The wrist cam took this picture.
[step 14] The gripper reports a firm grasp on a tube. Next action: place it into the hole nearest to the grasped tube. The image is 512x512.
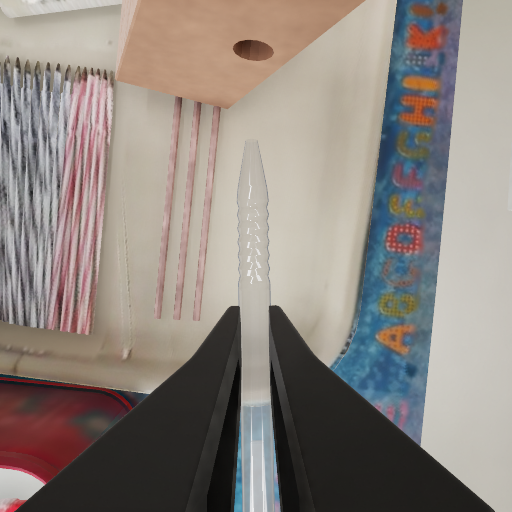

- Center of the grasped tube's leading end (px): [251, 140]
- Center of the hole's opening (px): [253, 50]
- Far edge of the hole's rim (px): [252, 60]
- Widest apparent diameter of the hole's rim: 41 px
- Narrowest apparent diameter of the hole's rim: 20 px
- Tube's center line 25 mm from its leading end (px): [253, 224]
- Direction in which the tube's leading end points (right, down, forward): [-0.02, -1.00, 0.00]
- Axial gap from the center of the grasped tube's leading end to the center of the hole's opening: 24.4 mm
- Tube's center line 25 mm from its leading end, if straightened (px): [243, 224]
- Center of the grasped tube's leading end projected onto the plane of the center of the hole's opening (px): [259, 58]
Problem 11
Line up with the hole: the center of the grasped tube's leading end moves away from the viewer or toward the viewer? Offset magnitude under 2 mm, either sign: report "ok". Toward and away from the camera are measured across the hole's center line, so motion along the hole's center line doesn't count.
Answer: Toward
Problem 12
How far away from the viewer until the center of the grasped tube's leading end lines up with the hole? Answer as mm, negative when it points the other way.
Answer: -3.9
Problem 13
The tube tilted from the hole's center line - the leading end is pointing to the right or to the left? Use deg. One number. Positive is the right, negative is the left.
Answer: -7
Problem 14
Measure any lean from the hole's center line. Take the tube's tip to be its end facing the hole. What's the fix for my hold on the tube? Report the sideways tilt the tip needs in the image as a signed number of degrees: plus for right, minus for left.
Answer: 7°
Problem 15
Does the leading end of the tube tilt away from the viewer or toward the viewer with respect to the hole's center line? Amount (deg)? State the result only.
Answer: 1° away
